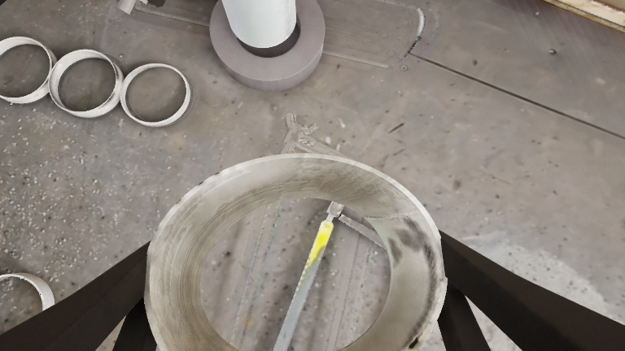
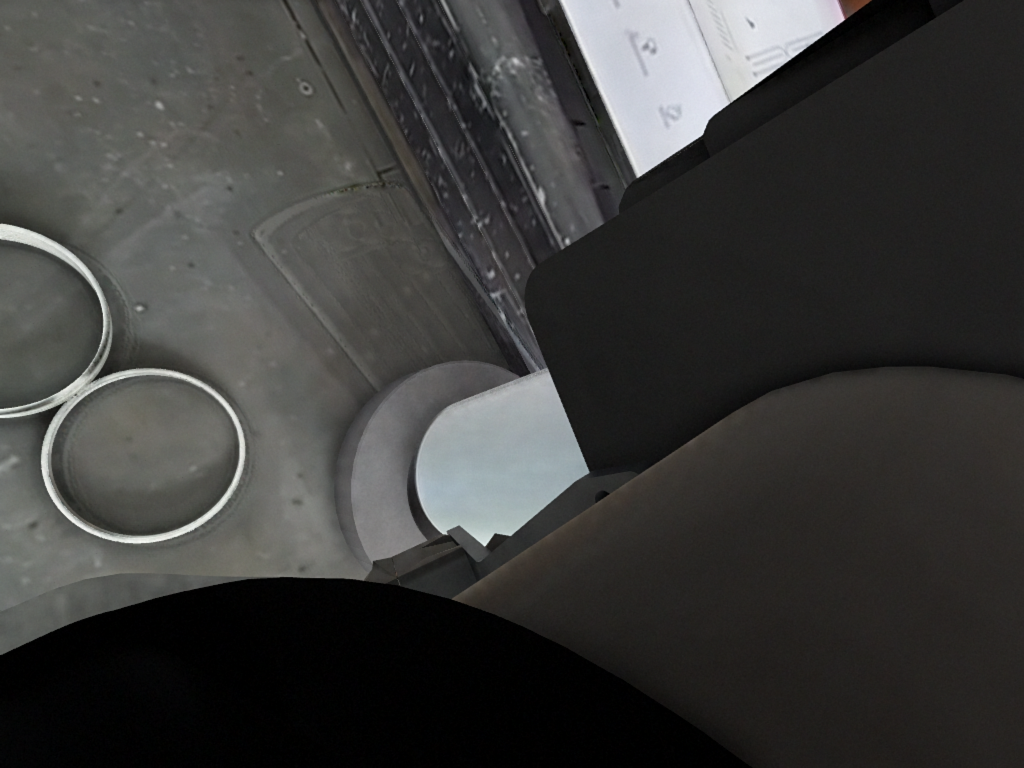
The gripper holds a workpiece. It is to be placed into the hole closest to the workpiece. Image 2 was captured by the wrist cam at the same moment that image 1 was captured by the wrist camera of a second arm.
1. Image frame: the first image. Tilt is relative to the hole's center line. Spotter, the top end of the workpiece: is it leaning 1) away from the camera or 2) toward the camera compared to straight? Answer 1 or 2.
1
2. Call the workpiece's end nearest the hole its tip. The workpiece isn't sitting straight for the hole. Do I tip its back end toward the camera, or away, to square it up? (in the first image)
Toward
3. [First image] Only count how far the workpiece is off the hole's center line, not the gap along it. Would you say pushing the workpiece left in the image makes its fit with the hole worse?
Yes
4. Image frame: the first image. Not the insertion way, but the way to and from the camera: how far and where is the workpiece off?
5.2 mm too far from the camera
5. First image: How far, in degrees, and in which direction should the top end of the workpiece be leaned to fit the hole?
2° to the right
